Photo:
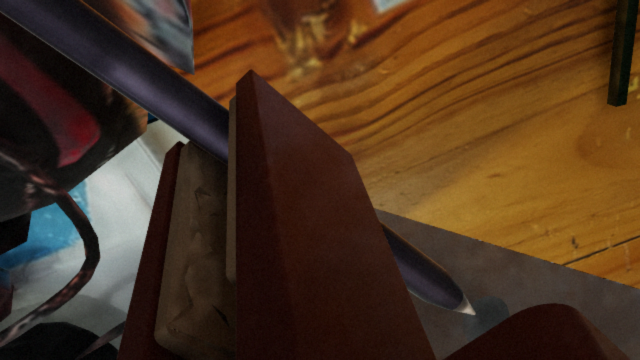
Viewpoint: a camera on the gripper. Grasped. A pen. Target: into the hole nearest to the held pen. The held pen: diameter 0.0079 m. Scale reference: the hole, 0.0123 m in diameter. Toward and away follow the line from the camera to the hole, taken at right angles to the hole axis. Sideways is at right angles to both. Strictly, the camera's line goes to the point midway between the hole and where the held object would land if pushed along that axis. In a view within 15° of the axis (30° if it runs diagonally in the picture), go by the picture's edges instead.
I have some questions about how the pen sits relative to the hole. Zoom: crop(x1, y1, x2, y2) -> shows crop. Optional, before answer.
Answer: crop(390, 200, 550, 360)
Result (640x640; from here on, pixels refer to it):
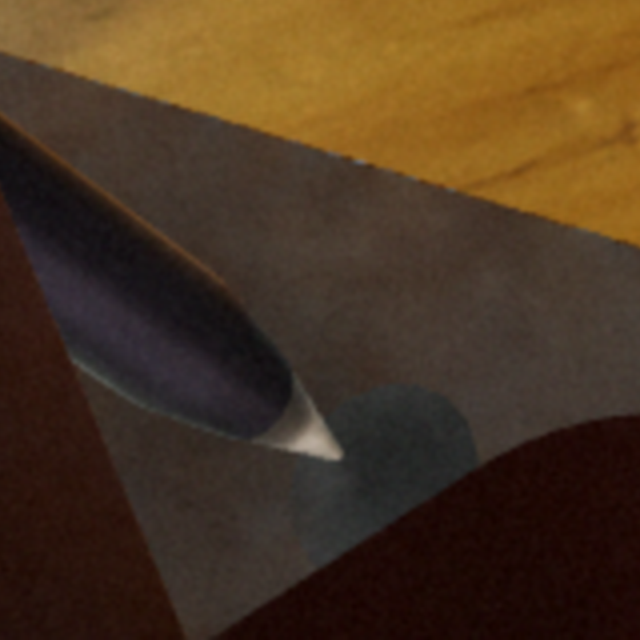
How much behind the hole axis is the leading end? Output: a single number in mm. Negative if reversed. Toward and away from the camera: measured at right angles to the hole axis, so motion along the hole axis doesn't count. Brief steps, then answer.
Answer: Leading end at (336, 453), hole at (380, 480)
Gap along the axis ≈ 6.3 mm
Pushed straight in, it lands at (396, 502)
Its miss has a component of 25.4 px toward the viewer
Scale that way ≈ 14.12 px/mm
Offset = 25.4 / 14.12 = 1.8 mm
So: -1.8
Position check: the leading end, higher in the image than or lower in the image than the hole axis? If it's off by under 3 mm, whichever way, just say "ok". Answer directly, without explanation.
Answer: ok
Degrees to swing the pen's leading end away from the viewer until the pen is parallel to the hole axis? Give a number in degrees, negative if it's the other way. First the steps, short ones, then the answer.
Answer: If it were straight, the pen would be seen about 41° from end-on
It's seen about 38° from end-on
Its rear end leans 41 - 38 = 3° toward the viewer, so its leading end points away from the viewer
So: -3
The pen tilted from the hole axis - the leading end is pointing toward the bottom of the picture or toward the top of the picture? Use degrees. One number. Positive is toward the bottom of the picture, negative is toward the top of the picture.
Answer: -2
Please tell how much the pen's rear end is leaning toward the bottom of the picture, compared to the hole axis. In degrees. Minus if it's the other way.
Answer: +2
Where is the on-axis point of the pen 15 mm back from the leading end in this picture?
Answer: (186, 347)
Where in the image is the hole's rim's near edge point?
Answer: (451, 537)
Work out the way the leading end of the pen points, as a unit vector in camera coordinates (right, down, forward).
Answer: [0.68, 0.50, 0.54]
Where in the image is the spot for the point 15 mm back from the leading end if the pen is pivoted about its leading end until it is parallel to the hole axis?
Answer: (182, 329)
